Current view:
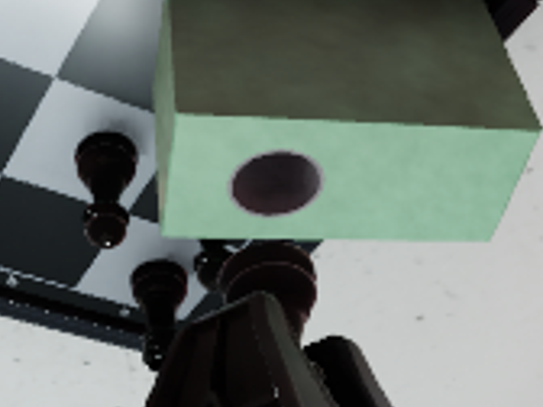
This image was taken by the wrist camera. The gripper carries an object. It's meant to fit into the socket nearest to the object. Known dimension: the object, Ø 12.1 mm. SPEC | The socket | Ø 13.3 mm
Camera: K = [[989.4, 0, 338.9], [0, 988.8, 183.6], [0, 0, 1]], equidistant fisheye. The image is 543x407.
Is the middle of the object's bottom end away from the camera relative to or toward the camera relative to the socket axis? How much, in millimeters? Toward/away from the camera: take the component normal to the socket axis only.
Toward, 9.6 mm

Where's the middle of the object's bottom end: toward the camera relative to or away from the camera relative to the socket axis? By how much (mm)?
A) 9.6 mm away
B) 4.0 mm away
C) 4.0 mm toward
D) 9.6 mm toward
D

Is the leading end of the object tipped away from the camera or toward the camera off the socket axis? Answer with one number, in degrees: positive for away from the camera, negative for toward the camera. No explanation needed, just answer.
1

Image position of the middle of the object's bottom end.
(266, 272)

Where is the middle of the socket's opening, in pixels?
(276, 184)

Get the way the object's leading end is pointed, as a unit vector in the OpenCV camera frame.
[-0.19, -0.69, 0.70]

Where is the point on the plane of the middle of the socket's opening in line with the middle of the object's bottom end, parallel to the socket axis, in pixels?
(246, 141)
